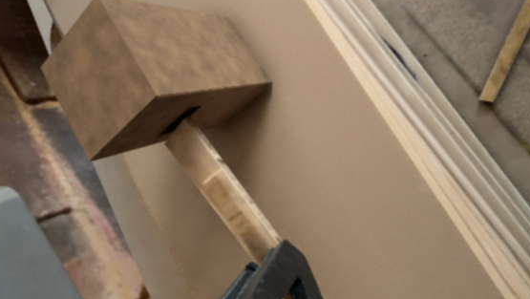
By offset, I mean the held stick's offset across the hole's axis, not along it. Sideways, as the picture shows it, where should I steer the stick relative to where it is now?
Further right
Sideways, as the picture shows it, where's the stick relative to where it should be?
Too far left
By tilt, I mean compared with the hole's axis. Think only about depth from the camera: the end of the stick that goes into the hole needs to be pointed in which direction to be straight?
Away from the camera
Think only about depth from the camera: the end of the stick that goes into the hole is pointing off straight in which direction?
Toward the camera
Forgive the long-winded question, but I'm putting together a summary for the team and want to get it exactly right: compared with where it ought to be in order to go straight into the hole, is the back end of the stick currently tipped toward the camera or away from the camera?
Away
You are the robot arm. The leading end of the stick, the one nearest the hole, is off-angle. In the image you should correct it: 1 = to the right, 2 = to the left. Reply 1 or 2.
1
